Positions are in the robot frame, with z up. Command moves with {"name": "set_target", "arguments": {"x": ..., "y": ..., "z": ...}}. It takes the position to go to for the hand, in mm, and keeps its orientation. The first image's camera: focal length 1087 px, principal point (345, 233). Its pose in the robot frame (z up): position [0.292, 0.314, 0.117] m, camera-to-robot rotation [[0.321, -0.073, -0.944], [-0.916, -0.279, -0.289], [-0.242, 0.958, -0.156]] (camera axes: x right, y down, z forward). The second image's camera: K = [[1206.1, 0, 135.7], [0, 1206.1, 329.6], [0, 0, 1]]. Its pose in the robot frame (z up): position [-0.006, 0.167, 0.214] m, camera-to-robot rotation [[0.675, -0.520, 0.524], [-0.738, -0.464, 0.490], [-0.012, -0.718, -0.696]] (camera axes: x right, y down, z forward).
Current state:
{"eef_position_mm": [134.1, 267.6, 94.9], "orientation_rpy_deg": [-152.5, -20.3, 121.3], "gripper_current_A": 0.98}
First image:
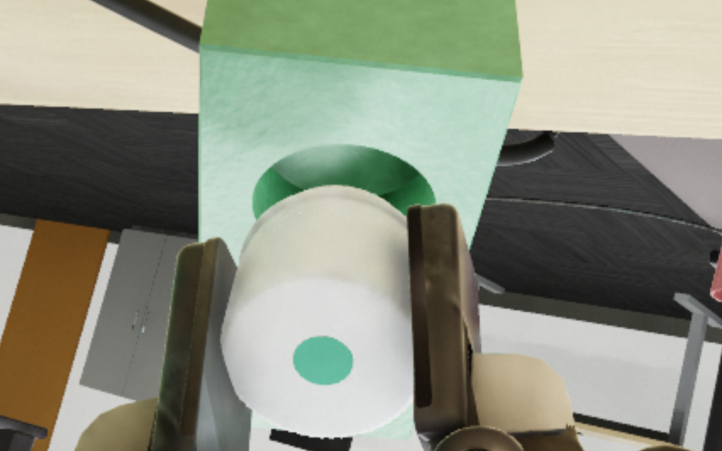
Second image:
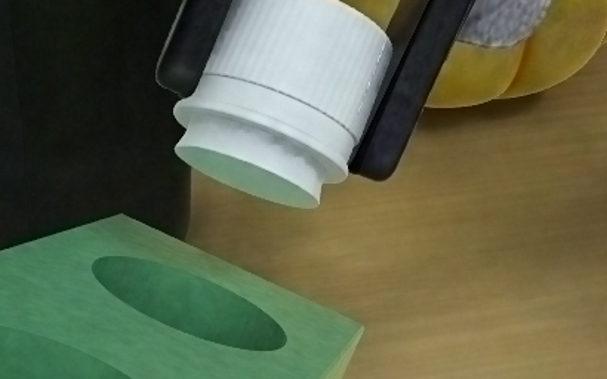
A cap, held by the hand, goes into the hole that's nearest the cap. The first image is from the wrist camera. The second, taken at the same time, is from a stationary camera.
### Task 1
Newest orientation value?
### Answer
[-152.5, -20.3, 121.3]

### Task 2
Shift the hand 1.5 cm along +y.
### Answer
{"name": "set_target", "arguments": {"x": 134.1, "y": 282.6, "z": 94.9}}
